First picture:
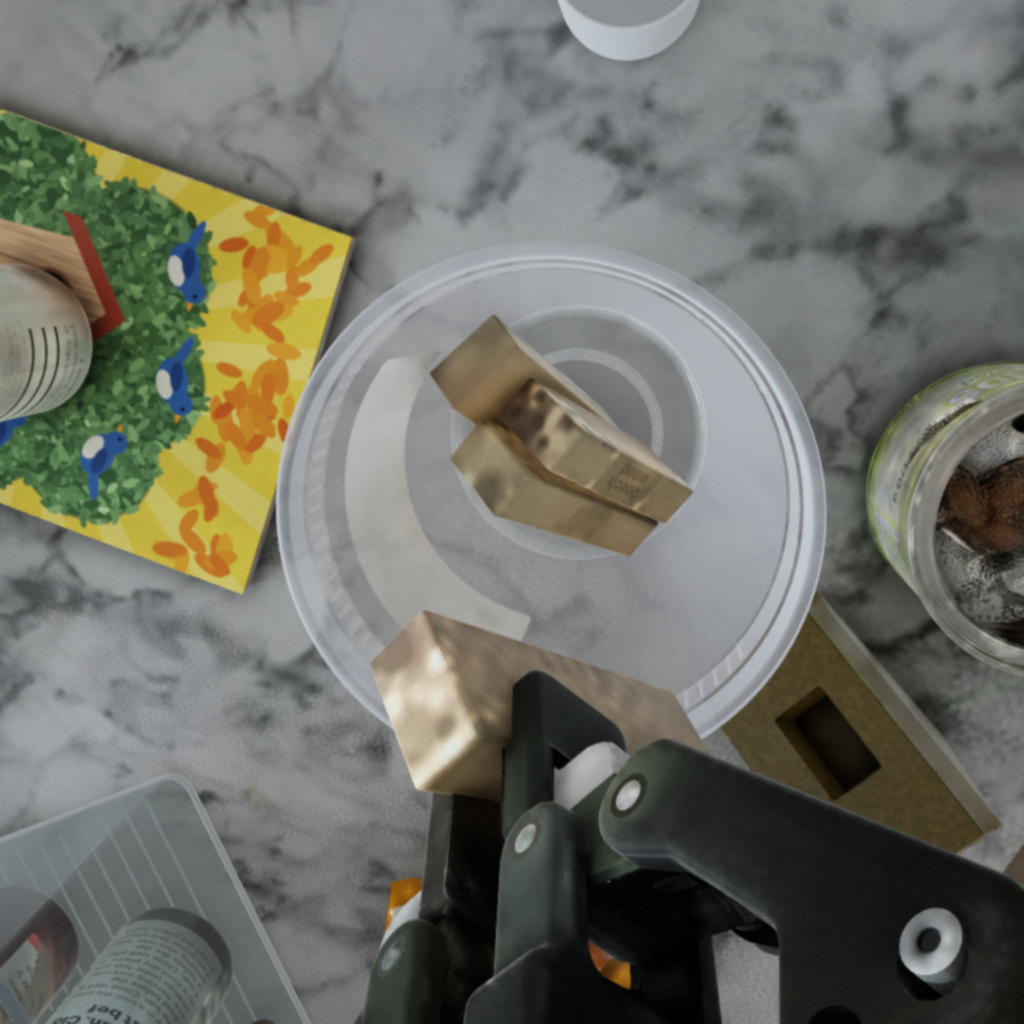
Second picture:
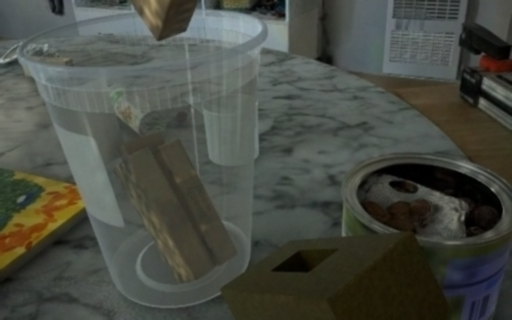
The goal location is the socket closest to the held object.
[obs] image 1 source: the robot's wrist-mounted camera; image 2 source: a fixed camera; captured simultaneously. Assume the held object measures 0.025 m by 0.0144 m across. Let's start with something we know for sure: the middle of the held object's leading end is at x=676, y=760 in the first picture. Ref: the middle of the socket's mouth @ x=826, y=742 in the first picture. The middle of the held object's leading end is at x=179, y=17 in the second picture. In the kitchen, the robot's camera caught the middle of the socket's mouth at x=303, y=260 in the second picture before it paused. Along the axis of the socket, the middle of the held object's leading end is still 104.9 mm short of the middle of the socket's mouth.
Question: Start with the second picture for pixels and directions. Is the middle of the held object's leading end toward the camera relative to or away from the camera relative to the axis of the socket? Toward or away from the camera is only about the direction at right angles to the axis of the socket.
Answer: Toward
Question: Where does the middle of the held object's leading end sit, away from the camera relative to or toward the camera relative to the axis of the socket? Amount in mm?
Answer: Toward, 2.5 mm
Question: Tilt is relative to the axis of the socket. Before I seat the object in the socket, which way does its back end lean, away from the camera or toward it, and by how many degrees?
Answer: Away from the camera, by 9.5 degrees.
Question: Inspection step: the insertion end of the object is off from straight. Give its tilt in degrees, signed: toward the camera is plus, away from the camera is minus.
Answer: 9.5°
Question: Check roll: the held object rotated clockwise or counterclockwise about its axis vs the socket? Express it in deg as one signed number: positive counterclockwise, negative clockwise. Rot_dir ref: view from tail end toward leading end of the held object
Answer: 0.2
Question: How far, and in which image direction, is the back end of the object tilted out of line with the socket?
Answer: 7.9° to the left
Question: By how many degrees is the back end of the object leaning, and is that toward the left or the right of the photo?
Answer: 7.9°, toward the left.
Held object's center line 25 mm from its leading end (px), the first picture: x=604, y=742
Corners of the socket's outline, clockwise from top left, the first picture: x=773, y=720, x=819, y=684, x=882, y=766, x=833, y=802
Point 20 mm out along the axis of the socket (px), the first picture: x=804, y=743
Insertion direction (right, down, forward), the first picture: [0.53, 0.17, 0.83]
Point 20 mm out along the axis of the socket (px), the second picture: x=280, y=215
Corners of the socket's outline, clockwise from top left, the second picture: x=269, y=271, x=299, y=250, x=340, y=248, x=308, y=272
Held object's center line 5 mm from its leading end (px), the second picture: x=172, y=7
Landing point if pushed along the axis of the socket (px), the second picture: x=303, y=262
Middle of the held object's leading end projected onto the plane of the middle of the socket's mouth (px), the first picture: x=826, y=751
